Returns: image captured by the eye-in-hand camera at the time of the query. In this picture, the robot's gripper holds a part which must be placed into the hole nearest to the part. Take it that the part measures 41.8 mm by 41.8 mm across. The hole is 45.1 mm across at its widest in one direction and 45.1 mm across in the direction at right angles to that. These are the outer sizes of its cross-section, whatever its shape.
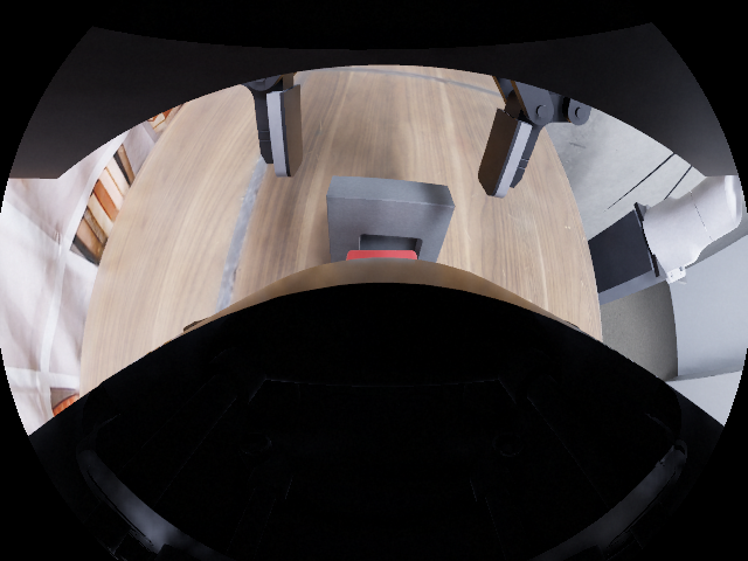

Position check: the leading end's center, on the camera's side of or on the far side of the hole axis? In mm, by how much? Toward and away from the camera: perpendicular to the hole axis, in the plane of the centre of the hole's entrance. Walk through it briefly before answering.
Leading end at [381, 273], hole at [388, 258]
Gap along the axis ≈ 25.7 mm
Pushed straight in, it lands at [381, 246]
Its miss has a component of 12.2 px towards the camera
Scale that way ≈ 0.96 px/mm
Offset = 12.2 / 0.96 = 12.7 mm
Answer: camera's side, 12.7 mm
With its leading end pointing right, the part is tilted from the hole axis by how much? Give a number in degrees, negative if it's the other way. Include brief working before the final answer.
Leading end at [381, 273]
10 mm back along its center line: [381, 284]
If it were straight, that would be at [381, 285]
The difference has a component of 0.2 px right
At about 1.59 px/mm, that's 0.2 / 1.59 = 0.1 mm
Its back end leans asin(0.1 / 10) = 1° that way, so its leading end points left
Answer: -1
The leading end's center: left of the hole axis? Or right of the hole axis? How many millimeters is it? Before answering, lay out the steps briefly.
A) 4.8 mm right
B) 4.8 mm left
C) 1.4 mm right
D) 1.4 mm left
Leading end at [381, 273], hole at [388, 258]
Gap along the axis ≈ 25.7 mm
Pushed straight in, it lands at [381, 246]
Its miss has a component of 6.5 px left
Scale that way ≈ 1.35 px/mm
Offset = 6.5 / 1.35 = 4.8 mm
Answer: B
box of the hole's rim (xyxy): [358, 233, 423, 279]
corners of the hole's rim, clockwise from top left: [359, 233], [423, 238], [412, 279], [358, 275]
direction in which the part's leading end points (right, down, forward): [0.02, -0.71, 0.71]
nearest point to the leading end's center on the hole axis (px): [388, 285]
